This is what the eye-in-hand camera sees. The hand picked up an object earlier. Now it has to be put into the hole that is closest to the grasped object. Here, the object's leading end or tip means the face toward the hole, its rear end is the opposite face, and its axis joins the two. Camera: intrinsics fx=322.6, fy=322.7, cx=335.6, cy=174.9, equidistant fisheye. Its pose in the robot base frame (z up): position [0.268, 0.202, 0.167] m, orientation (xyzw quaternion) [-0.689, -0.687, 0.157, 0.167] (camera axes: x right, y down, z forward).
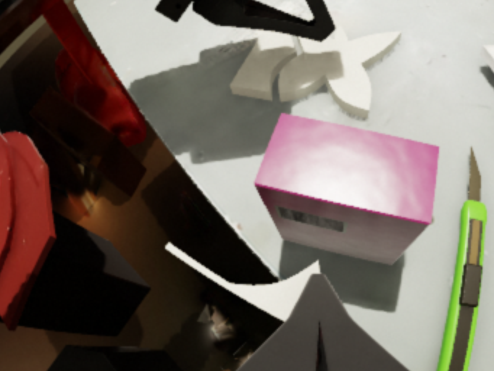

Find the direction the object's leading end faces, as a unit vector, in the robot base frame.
[-0.90, 0.44, -0.06]
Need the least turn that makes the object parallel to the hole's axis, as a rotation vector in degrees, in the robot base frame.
[1, 3, 12]
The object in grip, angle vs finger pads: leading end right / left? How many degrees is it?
Unclear from this view: somewhere between 23° right and 54° right. I'd look again from closer, or from another side.
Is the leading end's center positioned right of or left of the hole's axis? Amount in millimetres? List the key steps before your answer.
Leading end at (318,262), hole at (311,219)
Gap along the axis ≈ 15.4 mm
Pushed straight in, it lands at (328,226)
Its miss has a component of 18.0 px right
Scale that way ≈ 2.53 px/mm
Offset = 18.0 / 2.53 = 7.1 mm
So: 7.1 mm right
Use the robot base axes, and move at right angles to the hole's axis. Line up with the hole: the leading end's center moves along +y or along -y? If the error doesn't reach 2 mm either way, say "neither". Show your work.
Move right ≈ -7.1 mm, along [0.24, 0.96, -0.11]
Move farther from the camera ≈ -2.1 mm, along [-0.03, -0.11, -0.99]
y: -7.1 × 0.96 + -2.1 × -0.11 = -6.6 mm
So: -y
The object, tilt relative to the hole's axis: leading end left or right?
right
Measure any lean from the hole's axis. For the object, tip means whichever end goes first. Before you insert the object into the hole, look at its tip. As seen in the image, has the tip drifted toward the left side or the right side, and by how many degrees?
The right side, 13 degrees
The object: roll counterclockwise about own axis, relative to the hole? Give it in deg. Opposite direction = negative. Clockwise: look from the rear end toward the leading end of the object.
-2
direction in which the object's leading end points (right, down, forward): [0.43, -0.77, 0.46]
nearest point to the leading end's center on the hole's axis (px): (300,257)
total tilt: 13°
